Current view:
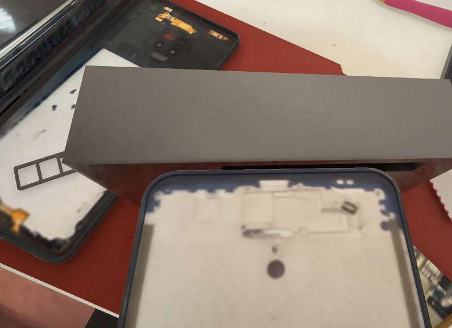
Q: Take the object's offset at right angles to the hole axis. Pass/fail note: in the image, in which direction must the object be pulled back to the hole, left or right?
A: Right

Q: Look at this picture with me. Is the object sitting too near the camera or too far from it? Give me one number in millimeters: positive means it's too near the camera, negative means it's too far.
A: +14.6 mm

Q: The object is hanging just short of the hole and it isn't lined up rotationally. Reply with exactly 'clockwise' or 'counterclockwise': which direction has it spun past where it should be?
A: counterclockwise

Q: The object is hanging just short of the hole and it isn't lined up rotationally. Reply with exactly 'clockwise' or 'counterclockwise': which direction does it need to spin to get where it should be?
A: clockwise

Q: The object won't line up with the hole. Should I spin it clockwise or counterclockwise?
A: Spin it 4° clockwise.

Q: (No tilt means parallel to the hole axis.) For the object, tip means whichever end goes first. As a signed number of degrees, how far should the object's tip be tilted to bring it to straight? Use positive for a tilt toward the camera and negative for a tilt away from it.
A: +4°

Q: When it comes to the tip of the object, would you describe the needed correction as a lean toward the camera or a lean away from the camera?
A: Toward
